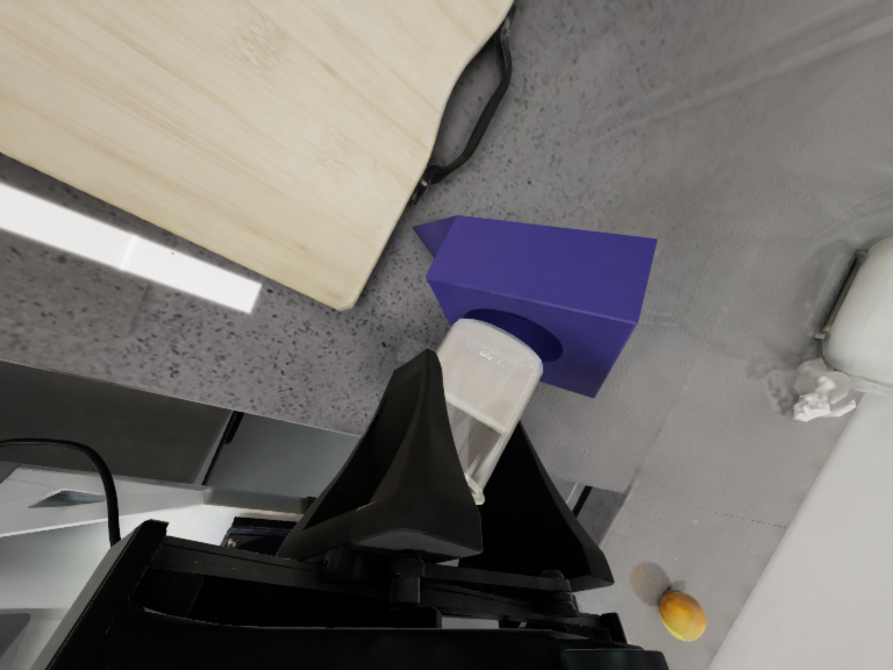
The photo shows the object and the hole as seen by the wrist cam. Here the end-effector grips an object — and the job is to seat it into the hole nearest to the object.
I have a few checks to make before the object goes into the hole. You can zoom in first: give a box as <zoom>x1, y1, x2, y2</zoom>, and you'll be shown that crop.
<zoom>430, 290, 640, 500</zoom>
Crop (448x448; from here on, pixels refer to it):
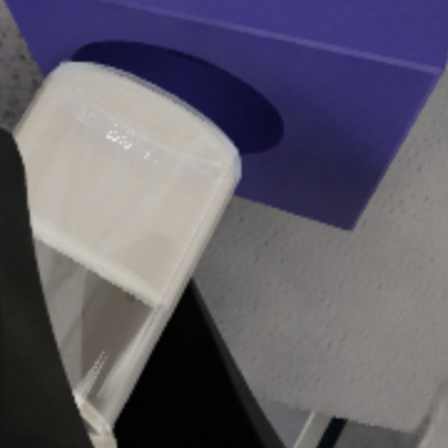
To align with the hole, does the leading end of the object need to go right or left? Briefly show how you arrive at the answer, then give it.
Leading end at (150, 109), hole at (171, 102)
Gap along the axis ≈ 2.8 mm
Pushed straight in, it lands at (155, 98)
Its miss has a component of 16.2 px left
Scale that way ≈ 4.91 px/mm
Offset = 16.2 / 4.91 = 3.3 mm
Answer: right
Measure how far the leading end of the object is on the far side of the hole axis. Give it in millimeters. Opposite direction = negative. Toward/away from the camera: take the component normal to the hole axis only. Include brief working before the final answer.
Leading end at (150, 109), hole at (171, 102)
Gap along the axis ≈ 2.8 mm
Pushed straight in, it lands at (155, 98)
Its miss has a component of 1.3 px away from the camera
Scale that way ≈ 1.89 px/mm
Offset = 1.3 / 1.89 = 0.7 mm
Answer: 0.7
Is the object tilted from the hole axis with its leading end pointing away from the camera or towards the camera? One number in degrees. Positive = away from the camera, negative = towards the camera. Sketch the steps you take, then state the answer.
If it were straight, the object would be seen about 68° from end-on
It's seen about 75° from end-on
Its tail end leans 75 - 68 = 7° away from the camera, so its leading end points towards the camera
Answer: -7
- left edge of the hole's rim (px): (69, 64)
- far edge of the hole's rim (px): (156, 137)
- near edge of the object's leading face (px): (158, 81)
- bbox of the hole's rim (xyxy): [69, 41, 284, 154]
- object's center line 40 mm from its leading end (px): (54, 282)
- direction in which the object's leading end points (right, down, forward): [0.50, -0.84, 0.19]
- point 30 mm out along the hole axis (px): (118, 236)
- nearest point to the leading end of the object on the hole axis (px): (166, 114)
